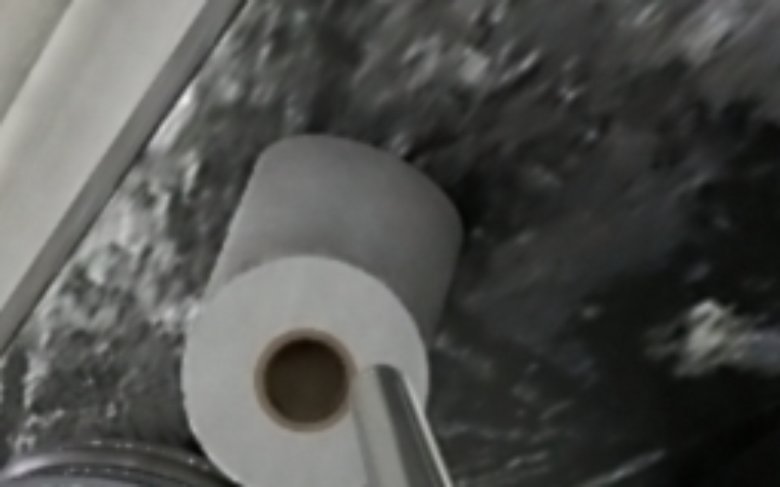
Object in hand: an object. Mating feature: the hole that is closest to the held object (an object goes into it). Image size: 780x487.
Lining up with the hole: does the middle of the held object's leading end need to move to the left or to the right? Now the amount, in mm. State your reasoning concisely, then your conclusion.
Leading end at [380, 396], hole at [306, 381]
Gap along the axis ≈ 8.8 mm
Pushed straight in, it lands at [377, 388]
Its miss has a component of 70.7 px to the right
Scale that way ≈ 6.86 px/mm
Offset = 70.7 / 6.86 = 10.3 mm
So: 10.3 mm left

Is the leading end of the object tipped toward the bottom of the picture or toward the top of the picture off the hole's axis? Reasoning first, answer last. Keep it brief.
Leading end at [380, 396]
50 mm back along its center line: [404, 469]
If it were straight, that would be at [405, 456]
The difference has a component of 13.3 px toward the bottom of the picture
At about 8.44 px/mm, that's 13.3 / 8.44 = 1.6 mm
Its back end leans asin(1.6 / 50) = 2° that way, so its leading end points toward the top of the picture
So: up
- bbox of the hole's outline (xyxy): [263, 338, 348, 423]
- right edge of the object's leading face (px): [413, 396]
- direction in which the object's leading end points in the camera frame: [-0.06, -0.31, 0.95]
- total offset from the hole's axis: 10.4 mm
